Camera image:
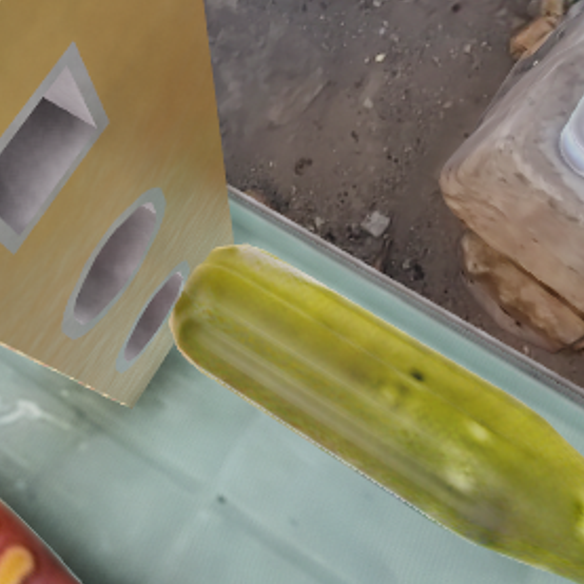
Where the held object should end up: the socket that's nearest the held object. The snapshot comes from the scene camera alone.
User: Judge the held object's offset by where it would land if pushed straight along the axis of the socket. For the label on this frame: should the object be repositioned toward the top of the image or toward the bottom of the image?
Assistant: Bottom

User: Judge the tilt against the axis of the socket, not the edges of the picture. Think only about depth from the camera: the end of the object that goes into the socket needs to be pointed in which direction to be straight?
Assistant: Toward the camera

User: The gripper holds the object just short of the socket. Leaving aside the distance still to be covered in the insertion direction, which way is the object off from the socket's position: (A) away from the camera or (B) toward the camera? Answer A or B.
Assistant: B

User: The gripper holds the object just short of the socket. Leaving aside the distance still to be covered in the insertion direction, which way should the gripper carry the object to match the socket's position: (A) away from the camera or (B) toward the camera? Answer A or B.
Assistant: A

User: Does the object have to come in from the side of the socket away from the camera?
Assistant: No
